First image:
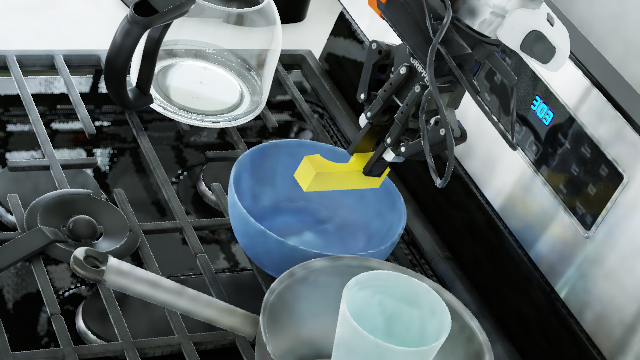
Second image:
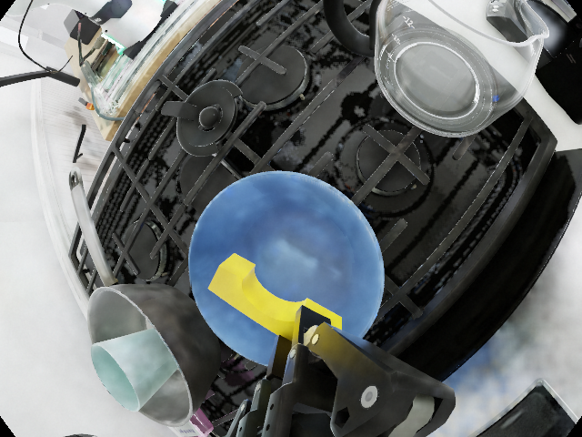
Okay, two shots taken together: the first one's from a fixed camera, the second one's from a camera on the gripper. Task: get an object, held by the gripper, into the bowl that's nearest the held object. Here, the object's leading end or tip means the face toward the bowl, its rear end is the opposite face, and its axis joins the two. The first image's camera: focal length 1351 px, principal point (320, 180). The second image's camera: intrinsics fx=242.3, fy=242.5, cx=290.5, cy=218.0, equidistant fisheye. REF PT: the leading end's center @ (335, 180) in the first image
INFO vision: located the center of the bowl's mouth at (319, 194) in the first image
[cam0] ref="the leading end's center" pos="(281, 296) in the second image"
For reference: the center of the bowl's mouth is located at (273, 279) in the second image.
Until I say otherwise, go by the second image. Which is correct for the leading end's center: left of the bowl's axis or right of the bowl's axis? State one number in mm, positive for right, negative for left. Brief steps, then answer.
Leading end at (281, 296), bowl at (273, 279)
Gap along the axis ≈ 14.5 mm
Pushed straight in, it lands at (286, 291)
Its miss has a component of 13.3 px right
Scale that way ≈ 1.23 px/mm
Offset = 13.3 / 1.23 = 10.8 mm
Answer: 10.8
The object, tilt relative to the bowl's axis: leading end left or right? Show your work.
Leading end at (281, 296)
20 mm back along its center line: (273, 311)
If it were straight, that would be at (271, 306)
The difference has a component of 1.8 px right
At about 1.48 px/mm, that's 1.8 / 1.48 = 1.2 mm
Its rear end leans asin(1.2 / 20) = 3° that way, so its leading end points left
Answer: Left
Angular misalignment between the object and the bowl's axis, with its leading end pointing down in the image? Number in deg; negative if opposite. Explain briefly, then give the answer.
Leading end at (281, 296)
20 mm back along its center line: (273, 311)
If it were straight, that would be at (271, 306)
The difference has a component of 5.0 px down in the image
At about 1.41 px/mm, that's 5.0 / 1.41 = 3.5 mm
Its rear end leans asin(3.5 / 20) = 10° that way, so its leading end points up in the image
Answer: -10
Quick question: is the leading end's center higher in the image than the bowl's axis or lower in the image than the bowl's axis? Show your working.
Leading end at (281, 296), bowl at (273, 279)
Gap along the axis ≈ 14.5 mm
Pushed straight in, it lands at (286, 291)
Its miss has a component of 10.0 px down in the image
Scale that way ≈ 1.22 px/mm
Offset = 10.0 / 1.22 = 8.2 mm
Answer: Lower
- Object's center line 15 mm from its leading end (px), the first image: (342, 169)
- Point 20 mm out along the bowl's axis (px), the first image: (325, 178)
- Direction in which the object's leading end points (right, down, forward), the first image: [-0.43, 0.72, 0.55]
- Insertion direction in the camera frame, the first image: [-0.25, 0.78, 0.58]
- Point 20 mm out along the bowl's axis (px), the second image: (263, 287)
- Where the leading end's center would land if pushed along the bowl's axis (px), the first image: (331, 193)
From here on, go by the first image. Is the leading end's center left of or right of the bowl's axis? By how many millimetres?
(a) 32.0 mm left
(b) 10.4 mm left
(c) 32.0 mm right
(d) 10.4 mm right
d
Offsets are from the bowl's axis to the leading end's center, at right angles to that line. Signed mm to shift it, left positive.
10.4 mm
